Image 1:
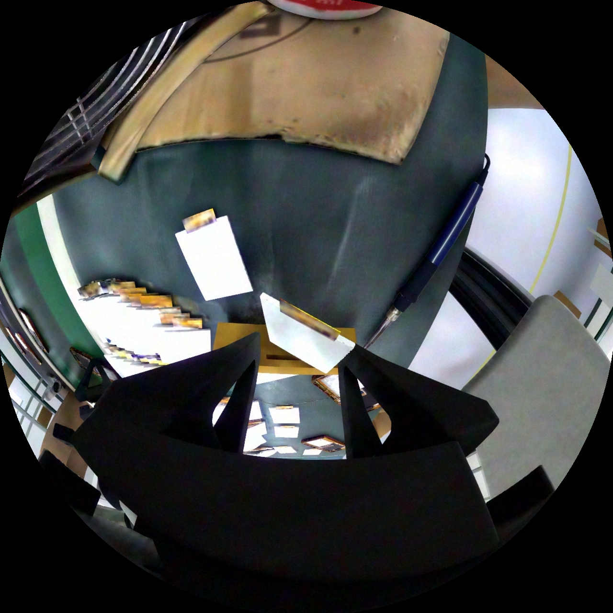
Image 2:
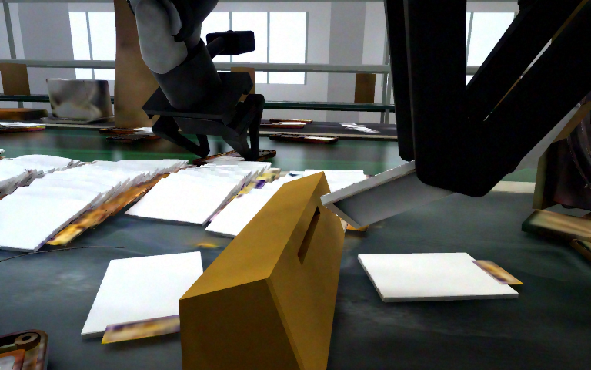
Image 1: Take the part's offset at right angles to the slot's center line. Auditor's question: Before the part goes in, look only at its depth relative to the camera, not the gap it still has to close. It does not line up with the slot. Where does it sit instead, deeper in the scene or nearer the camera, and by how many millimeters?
Nearer the camera, 2 mm

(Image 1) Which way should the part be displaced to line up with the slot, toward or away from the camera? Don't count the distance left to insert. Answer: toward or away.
away

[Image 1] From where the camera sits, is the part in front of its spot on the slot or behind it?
in front

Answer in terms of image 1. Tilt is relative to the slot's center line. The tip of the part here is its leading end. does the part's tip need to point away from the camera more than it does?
no

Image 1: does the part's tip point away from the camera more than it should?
yes

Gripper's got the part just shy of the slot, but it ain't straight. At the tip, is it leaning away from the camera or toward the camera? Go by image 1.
Away

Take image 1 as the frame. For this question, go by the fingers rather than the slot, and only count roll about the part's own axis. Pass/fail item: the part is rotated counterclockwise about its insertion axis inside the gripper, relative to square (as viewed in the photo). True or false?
False

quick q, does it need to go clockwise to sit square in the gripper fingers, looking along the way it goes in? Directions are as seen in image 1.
no

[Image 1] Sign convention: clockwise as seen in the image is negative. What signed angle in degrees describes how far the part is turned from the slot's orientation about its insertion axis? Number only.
-30
